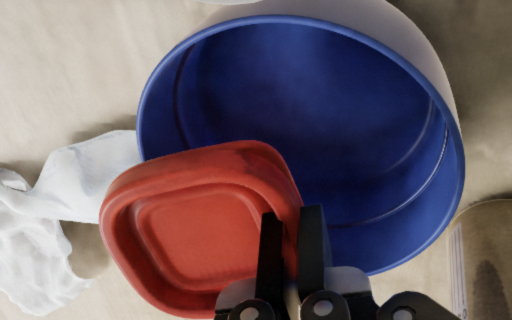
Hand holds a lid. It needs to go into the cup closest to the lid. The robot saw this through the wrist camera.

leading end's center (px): (214, 228)
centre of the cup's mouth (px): (288, 173)
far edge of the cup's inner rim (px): (248, 263)
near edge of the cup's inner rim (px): (349, 36)
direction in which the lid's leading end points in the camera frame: [0.07, -0.57, 0.82]
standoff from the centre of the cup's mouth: 11.5 mm
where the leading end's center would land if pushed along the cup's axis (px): (224, 205)
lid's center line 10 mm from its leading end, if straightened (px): (204, 249)
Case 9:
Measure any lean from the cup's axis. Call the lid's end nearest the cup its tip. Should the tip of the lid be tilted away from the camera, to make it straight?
No
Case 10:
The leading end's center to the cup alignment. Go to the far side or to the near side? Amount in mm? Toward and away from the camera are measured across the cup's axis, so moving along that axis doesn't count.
25.6 mm to the near side
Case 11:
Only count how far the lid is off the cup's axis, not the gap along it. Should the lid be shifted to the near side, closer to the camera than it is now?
Yes
